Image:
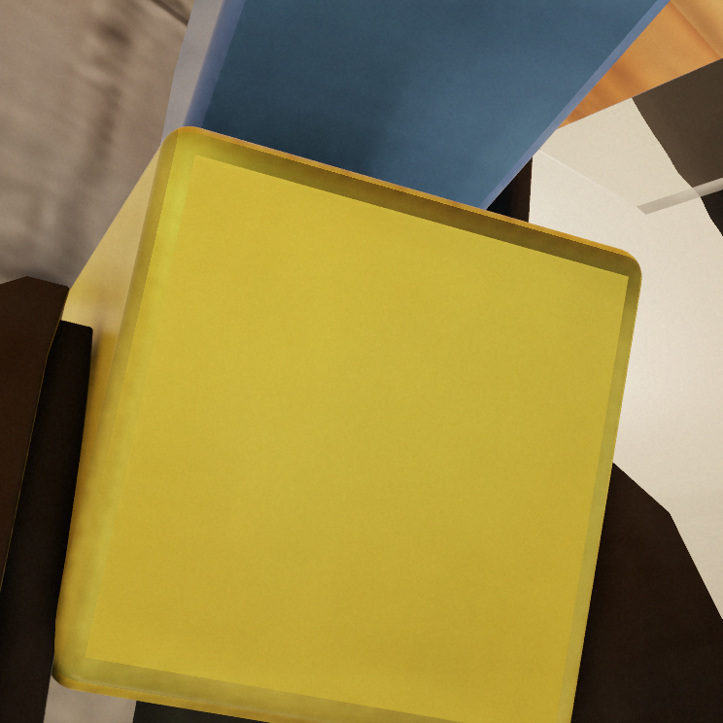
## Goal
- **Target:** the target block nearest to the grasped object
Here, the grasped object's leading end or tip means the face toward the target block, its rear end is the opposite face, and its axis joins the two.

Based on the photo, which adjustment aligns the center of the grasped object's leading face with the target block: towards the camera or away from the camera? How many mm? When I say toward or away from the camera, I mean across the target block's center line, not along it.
0.3 mm away
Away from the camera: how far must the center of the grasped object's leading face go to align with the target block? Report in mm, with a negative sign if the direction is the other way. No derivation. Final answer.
0.3
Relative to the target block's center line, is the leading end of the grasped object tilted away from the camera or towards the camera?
Towards
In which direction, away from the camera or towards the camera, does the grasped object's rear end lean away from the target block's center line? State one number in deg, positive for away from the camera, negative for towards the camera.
17
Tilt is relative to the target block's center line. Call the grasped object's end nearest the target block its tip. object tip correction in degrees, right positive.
-5
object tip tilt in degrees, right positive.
5
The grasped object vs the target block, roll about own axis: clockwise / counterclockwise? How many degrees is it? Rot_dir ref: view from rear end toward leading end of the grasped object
3° clockwise
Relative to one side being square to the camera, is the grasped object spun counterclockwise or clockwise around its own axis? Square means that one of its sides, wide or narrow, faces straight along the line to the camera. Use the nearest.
Clockwise
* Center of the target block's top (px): (348, 160)
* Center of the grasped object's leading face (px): (272, 271)
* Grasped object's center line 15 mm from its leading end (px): (234, 455)
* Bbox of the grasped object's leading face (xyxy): [69, 109, 658, 344]
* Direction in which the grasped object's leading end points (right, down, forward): [0.21, -0.97, 0.11]
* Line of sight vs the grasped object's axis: 78°
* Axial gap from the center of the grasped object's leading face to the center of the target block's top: 11.6 mm
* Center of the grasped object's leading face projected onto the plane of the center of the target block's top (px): (288, 152)
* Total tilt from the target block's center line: 18°
